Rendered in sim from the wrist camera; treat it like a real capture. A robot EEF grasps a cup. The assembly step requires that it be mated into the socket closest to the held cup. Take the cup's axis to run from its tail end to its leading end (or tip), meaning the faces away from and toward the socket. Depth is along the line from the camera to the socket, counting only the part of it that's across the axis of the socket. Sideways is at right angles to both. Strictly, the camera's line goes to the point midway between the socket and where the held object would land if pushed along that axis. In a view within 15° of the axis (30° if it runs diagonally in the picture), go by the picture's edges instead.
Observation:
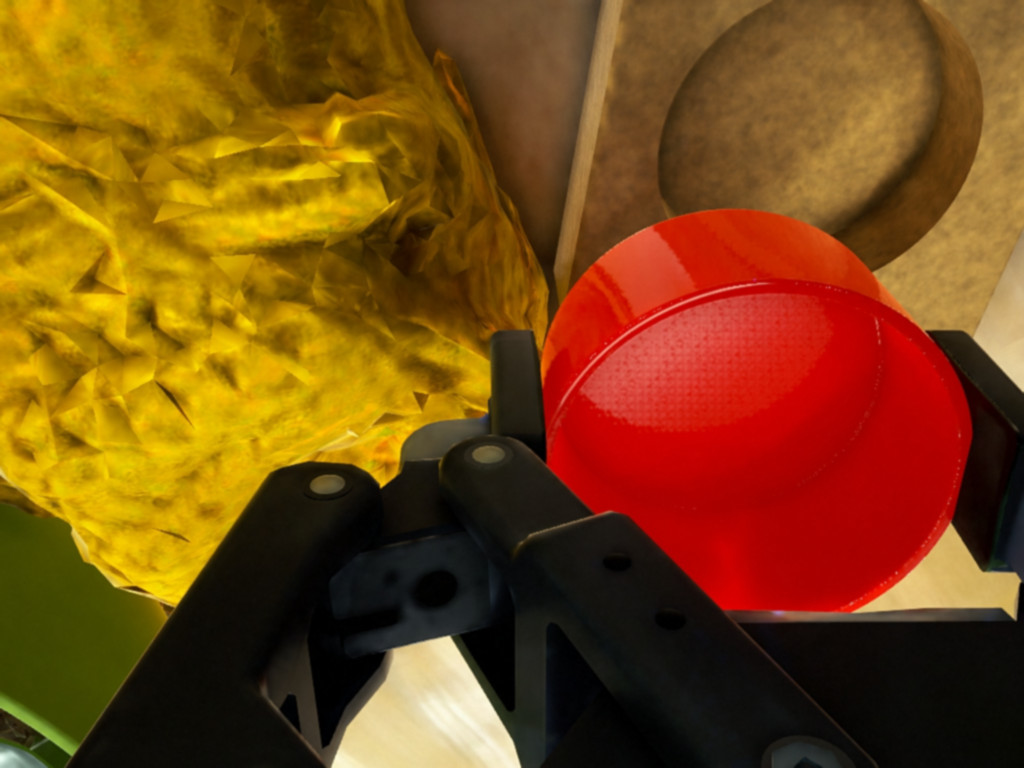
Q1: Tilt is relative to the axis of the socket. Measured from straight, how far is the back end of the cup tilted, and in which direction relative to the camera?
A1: 7°, toward the camera
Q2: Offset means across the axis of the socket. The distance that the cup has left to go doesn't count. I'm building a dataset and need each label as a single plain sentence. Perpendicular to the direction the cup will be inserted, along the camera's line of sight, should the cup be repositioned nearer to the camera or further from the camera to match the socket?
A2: It should be repositioned nearer to the camera.
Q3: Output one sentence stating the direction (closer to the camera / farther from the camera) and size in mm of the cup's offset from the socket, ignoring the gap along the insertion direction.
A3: The cup is 6 mm farther from the camera.
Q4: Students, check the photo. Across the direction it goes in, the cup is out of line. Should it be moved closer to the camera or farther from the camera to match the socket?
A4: Closer
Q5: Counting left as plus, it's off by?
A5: 35 mm
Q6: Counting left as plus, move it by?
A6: -35 mm
